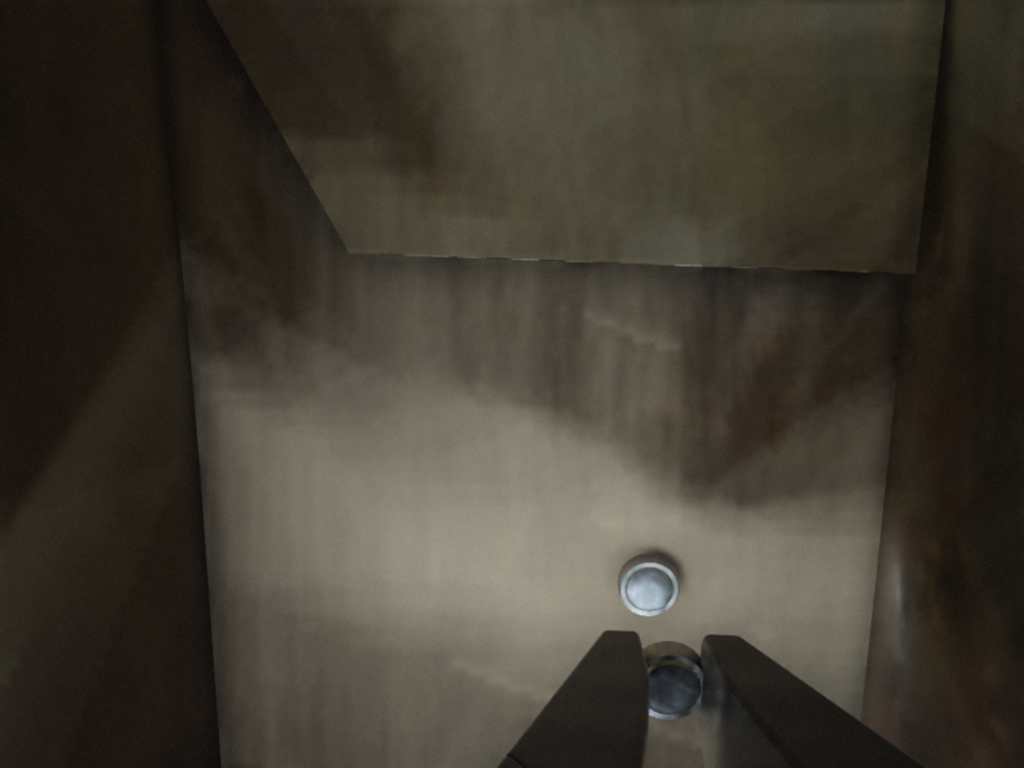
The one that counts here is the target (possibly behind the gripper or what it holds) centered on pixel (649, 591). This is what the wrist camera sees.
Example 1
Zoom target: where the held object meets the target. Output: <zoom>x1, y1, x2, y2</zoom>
<zoom>480, 478, 770, 768</zoom>
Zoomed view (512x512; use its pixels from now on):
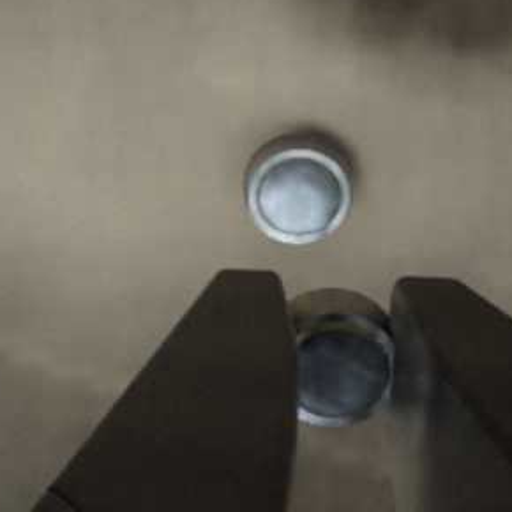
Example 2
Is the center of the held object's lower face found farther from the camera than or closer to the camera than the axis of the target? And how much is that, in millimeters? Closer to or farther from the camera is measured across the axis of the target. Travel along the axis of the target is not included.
Closer, 2 mm
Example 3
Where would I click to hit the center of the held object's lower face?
[330, 344]
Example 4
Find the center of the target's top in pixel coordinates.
[299, 200]
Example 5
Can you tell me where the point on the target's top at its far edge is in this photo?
[310, 247]
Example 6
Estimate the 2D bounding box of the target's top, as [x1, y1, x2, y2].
[247, 151, 352, 248]
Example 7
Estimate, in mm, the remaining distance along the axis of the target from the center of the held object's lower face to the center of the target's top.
25 mm
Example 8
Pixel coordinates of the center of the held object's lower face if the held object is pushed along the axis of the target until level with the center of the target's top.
[293, 179]
